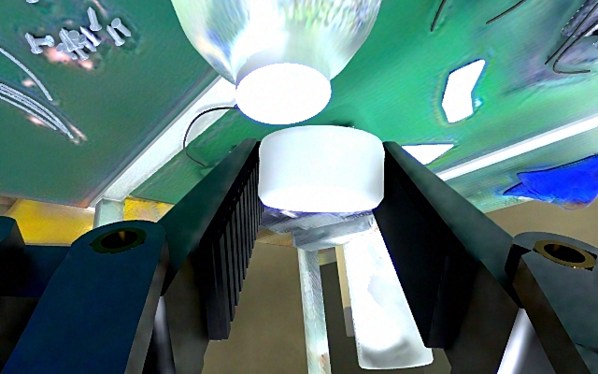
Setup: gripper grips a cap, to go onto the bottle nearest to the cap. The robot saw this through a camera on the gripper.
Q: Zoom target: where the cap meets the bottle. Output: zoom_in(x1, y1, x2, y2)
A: zoom_in(180, 0, 440, 260)
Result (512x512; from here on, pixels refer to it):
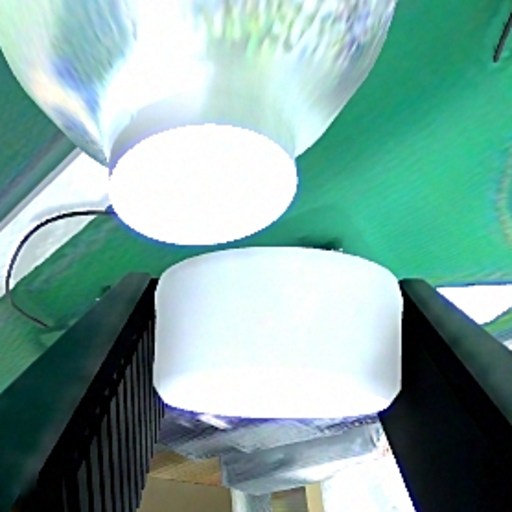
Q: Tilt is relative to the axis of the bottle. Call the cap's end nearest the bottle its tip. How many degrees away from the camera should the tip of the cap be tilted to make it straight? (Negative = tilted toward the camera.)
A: 11°
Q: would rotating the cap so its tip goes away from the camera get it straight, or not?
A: yes
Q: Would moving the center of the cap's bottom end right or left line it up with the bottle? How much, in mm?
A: 9.6 mm left
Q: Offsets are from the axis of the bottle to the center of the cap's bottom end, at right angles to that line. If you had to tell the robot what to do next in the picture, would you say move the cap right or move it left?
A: I'd say move it left.
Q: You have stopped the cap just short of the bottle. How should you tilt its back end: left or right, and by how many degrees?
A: Right, 8°
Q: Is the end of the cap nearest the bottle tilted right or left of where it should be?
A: right
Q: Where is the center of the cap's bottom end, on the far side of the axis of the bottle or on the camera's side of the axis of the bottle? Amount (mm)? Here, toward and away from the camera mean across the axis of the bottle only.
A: 0.1 mm to the camera's side
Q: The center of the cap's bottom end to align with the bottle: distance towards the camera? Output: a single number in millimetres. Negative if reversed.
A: -0.1
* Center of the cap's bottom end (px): (277, 290)
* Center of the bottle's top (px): (203, 192)
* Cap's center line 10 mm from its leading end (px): (276, 356)
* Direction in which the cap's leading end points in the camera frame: [0.03, -0.98, 0.19]
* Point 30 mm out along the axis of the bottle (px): (218, 363)
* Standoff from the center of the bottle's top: 19.4 mm
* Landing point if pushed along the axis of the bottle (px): (263, 184)
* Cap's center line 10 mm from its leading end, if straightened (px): (285, 352)
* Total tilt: 13 degrees
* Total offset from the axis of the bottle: 9.6 mm
